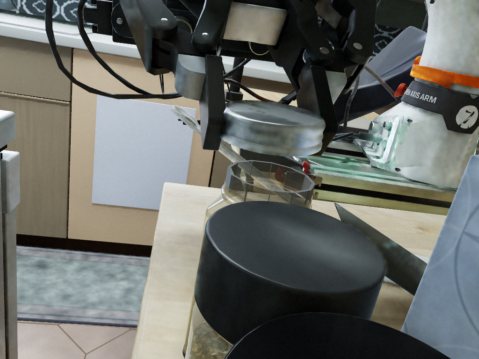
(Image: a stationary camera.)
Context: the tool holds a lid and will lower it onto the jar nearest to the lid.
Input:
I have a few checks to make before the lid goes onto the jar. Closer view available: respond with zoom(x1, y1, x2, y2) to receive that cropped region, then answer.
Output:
zoom(170, 70, 350, 250)
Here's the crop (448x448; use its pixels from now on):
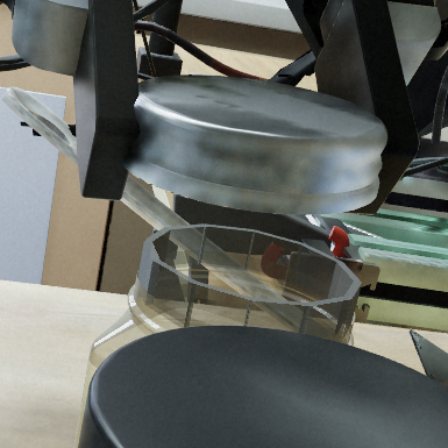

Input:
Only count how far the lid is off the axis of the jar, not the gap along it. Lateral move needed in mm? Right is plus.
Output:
4.0 mm

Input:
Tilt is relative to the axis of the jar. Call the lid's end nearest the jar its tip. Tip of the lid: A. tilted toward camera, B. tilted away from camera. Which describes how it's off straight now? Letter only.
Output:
B

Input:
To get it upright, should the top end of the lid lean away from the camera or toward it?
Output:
away

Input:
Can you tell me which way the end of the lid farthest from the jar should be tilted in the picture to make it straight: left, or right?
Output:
Right

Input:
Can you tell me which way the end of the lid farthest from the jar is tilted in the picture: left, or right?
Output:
Left

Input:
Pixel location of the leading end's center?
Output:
(247, 170)

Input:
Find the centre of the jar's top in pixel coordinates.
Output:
(252, 261)

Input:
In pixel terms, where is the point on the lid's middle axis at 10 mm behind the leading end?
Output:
(256, 112)

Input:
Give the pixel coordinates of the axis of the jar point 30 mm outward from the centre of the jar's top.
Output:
(288, 90)

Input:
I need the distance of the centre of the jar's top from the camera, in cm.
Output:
17.3 cm

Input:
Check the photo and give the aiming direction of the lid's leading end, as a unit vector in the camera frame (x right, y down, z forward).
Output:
[-0.12, 0.92, 0.38]

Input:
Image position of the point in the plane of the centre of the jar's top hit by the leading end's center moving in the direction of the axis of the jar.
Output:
(229, 254)

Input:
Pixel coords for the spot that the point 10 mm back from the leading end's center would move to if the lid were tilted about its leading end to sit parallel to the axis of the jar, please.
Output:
(258, 112)

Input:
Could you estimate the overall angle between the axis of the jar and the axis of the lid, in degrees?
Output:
4°
